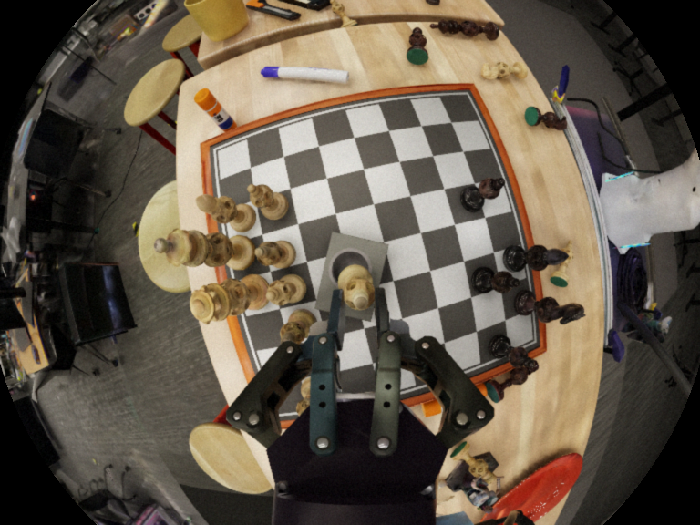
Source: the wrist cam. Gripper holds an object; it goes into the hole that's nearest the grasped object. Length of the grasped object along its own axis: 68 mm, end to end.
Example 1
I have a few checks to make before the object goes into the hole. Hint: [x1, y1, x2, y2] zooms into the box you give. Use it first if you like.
[300, 230, 400, 330]
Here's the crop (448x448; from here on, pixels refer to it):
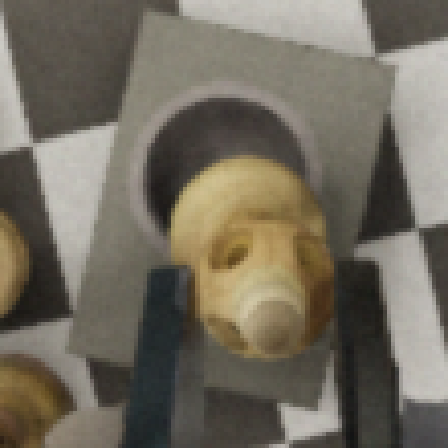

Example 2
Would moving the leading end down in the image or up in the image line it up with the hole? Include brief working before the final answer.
Leading end at (245, 232), hole at (225, 180)
Gap along the axis ≈ 6.5 mm
Pushed straight in, it lands at (245, 230)
Its miss has a component of 49.7 px down in the image
Scale that way ≈ 5.23 px/mm
Offset = 49.7 / 5.23 = 9.5 mm
=> Up

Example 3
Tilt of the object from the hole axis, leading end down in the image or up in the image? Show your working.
Leading end at (245, 232)
50 mm back along its center line: (269, 300)
If it were straight, that would be at (245, 254)
The difference has a component of 46.1 px down in the image
At about 7.03 px/mm, that's 46.1 / 7.03 = 6.6 mm
Its rear end leans asin(6.6 / 50) = 8° that way, so its leading end points up in the image
=> Up

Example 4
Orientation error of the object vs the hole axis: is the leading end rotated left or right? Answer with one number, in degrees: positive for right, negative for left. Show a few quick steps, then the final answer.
Leading end at (245, 232)
50 mm back along its center line: (269, 300)
If it were straight, that would be at (245, 254)
The difference has a component of 24.6 px right
At about 7.08 px/mm, that's 24.6 / 7.08 = 3.5 mm
Its rear end leans asin(3.5 / 50) = 4° that way, so its leading end points left
=> -4
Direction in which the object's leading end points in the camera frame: [-0.05, -0.12, 0.99]
